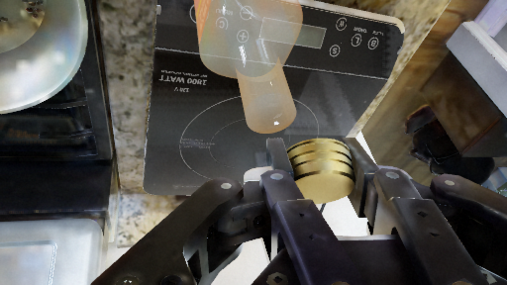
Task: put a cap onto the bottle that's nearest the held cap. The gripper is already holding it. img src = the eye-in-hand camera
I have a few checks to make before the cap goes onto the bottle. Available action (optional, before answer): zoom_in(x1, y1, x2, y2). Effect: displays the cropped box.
zoom_in(190, 20, 390, 220)
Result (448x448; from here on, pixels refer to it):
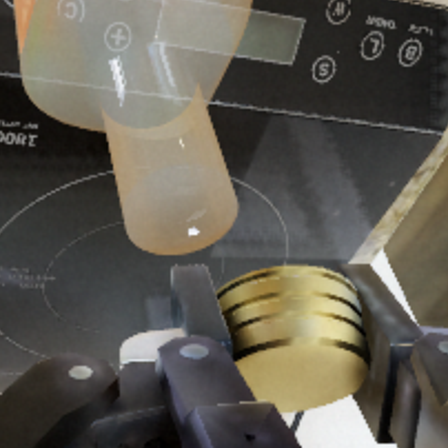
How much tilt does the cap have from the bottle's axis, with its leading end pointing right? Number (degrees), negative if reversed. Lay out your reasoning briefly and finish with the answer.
Leading end at (280, 308)
10 mm back along its center line: (286, 351)
If it were straight, that would be at (294, 349)
The difference has a component of 7.6 px left
At about 5.15 px/mm, that's 7.6 / 5.15 = 1.5 mm
Its rear end leans asin(1.5 / 10) = 9° that way, so its leading end points right
Answer: +9
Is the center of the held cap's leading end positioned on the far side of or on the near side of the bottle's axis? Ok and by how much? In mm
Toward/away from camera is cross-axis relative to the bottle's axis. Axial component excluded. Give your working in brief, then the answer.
Leading end at (280, 308), bottle at (181, 217)
Gap along the axis ≈ 23.4 mm
Pushed straight on, it lands at (251, 223)
Its miss has a component of 26.0 px to the far side
Scale that way ≈ 2.93 px/mm
Offset = 26.0 / 2.93 = 8.9 mm
Answer: far side, 8.9 mm
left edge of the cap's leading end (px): (205, 320)
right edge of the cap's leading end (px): (357, 295)
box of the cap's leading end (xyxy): [204, 264, 357, 345]
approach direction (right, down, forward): [-0.16, -0.78, 0.61]
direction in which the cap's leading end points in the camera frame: [-0.03, -0.82, 0.57]
